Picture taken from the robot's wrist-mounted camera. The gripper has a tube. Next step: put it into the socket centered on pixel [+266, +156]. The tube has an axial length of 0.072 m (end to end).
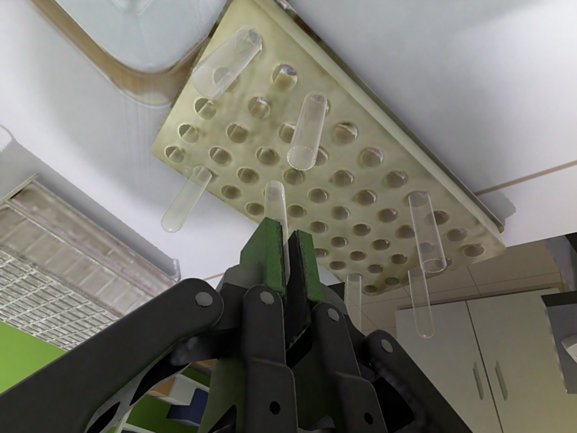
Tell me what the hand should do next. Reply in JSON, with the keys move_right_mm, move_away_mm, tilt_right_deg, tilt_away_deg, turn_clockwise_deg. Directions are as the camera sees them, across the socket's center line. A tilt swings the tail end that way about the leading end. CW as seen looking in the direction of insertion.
{"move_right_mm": -11.1, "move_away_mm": -7.7, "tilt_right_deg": -10, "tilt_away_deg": 12, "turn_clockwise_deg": 0}
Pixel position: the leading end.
(274, 188)
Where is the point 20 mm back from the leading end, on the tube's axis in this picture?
(275, 208)
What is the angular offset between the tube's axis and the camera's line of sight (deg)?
32
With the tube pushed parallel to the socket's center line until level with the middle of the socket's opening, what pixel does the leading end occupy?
(279, 172)
